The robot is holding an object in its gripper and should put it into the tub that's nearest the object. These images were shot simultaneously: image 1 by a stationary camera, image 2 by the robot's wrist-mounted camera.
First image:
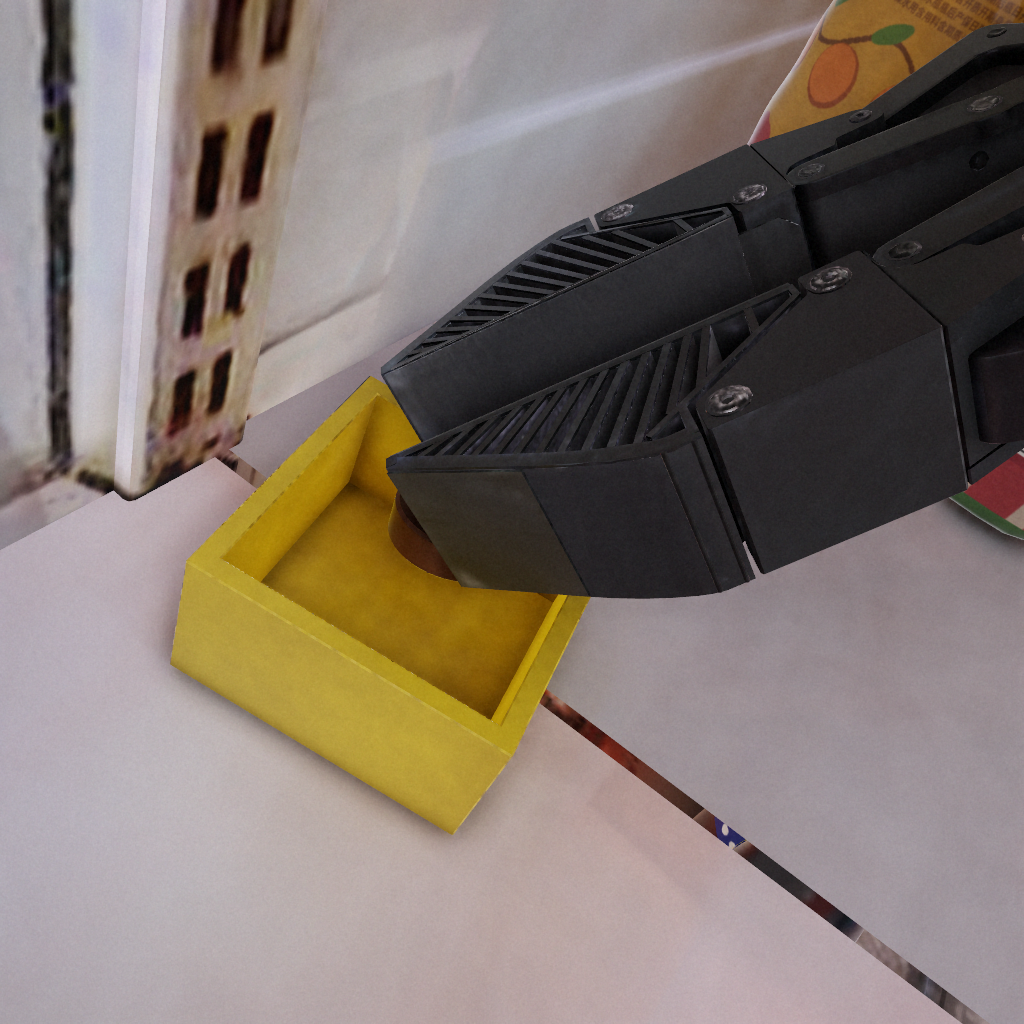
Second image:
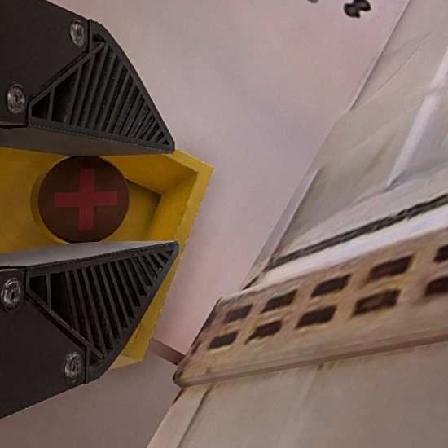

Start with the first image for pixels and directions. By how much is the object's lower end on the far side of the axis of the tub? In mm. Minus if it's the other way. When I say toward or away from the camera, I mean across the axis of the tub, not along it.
-2.0
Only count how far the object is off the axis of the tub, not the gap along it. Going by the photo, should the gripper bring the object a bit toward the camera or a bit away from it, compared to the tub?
A bit away from the camera, 2.0 mm.
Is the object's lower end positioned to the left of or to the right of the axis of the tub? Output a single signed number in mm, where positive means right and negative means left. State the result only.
3.2
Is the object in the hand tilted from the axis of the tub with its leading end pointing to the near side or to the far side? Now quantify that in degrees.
12 deg to the near side
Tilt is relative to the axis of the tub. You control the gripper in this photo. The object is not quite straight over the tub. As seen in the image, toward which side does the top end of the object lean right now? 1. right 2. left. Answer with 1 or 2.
2
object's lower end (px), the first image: [452, 540]
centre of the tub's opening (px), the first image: [432, 540]
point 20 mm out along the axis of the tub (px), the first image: [465, 466]
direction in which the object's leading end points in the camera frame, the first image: [-0.29, 0.78, 0.55]
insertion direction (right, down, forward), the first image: [-0.34, 0.63, 0.70]
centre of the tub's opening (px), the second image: [81, 214]
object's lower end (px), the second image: [76, 199]
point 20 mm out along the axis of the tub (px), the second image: [108, 195]
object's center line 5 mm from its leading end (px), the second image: [83, 199]
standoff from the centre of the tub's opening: 4.4 mm
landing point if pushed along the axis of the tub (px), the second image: [70, 203]
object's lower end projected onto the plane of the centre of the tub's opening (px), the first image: [444, 555]
